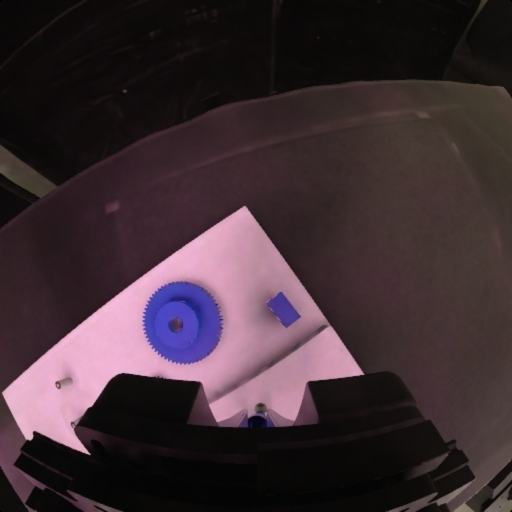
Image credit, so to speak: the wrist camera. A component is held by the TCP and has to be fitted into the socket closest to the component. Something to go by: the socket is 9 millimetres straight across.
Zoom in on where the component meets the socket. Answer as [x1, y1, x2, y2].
[210, 370, 310, 470]
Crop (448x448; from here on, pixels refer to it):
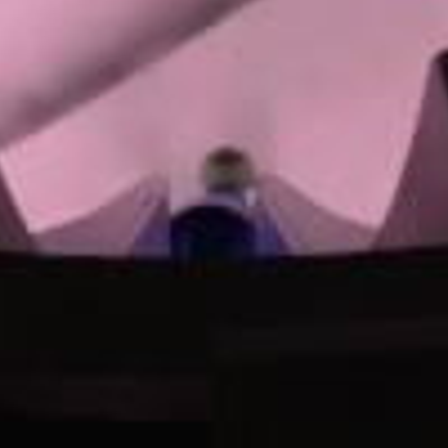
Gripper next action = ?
Tilt the component's back end 4° right and 15° to the far side, pivoting on its leading end. Shift the component 1 mm right and 2 mm to the near side. Then slide it straight in.
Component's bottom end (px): (224, 208)
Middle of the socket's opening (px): (226, 173)
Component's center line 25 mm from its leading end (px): (210, 244)
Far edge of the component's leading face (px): (223, 232)
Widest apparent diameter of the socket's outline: 57 px
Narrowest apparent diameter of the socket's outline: 48 px
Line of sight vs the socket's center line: 25°
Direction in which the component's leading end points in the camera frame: [0.09, 0.42, 0.90]
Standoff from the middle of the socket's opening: 8 mm
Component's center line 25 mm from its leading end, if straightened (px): (224, 285)
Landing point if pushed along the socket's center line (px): (223, 186)
